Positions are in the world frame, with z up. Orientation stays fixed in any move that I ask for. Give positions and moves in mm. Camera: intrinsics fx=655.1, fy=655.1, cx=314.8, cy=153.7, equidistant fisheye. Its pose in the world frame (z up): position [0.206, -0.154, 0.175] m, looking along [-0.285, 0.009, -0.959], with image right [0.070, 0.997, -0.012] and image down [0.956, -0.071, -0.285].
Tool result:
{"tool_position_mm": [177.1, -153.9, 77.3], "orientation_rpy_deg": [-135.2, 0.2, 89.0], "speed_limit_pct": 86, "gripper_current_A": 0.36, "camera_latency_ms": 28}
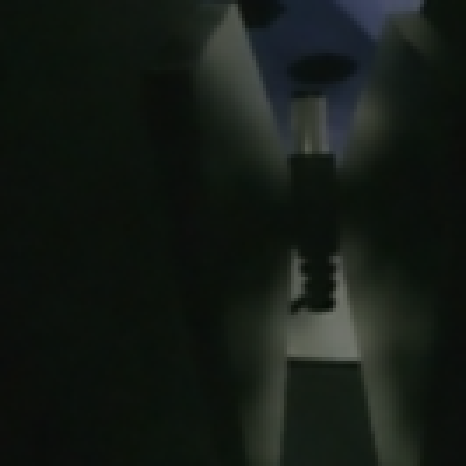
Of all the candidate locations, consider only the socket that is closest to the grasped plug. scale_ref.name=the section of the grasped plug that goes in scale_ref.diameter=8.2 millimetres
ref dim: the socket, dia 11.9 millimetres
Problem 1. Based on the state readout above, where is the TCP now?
[177.1, -153.9, 77.3]
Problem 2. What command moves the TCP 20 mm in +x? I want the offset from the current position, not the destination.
[20.0, 0.0, 0.0]
